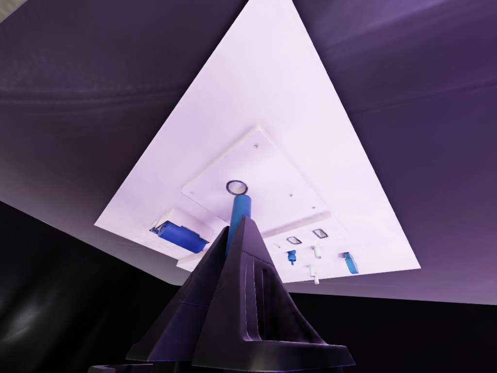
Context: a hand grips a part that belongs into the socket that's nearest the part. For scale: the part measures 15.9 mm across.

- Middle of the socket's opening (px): [236, 188]
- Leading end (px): [242, 200]
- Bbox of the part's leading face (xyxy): [233, 193, 251, 206]
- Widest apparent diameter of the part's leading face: 18 px
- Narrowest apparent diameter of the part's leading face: 12 px
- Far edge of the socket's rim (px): [235, 194]
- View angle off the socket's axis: 46°
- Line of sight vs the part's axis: 47°
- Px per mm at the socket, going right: 1.0
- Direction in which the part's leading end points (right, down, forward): [0.04, -0.66, 0.75]
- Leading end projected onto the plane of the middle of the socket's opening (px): [245, 186]
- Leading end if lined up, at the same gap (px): [233, 201]
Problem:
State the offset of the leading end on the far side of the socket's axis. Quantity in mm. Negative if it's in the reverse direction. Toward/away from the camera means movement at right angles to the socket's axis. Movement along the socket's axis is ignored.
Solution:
-4.4
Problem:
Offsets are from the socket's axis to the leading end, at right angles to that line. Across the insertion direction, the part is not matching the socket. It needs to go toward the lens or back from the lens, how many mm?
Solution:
Back from the lens, 4.4 mm.
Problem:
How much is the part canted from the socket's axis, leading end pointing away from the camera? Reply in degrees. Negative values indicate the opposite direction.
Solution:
+4
